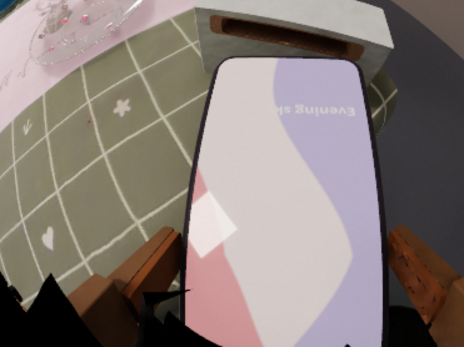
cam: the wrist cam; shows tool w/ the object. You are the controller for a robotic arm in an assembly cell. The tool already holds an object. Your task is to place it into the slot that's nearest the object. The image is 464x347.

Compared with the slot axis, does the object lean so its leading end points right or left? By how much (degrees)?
6.5° left
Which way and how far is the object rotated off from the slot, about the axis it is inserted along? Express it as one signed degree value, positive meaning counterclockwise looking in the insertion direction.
+8.8°
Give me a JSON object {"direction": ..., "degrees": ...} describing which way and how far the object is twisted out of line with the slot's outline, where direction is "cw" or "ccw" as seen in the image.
{"direction": "ccw", "degrees": 8.8}
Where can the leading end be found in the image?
[288, 60]
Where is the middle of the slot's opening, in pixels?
[286, 36]
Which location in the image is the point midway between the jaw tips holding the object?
[283, 253]
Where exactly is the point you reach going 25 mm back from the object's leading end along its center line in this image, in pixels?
[287, 102]
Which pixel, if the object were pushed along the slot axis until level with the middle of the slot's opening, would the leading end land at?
[292, 39]
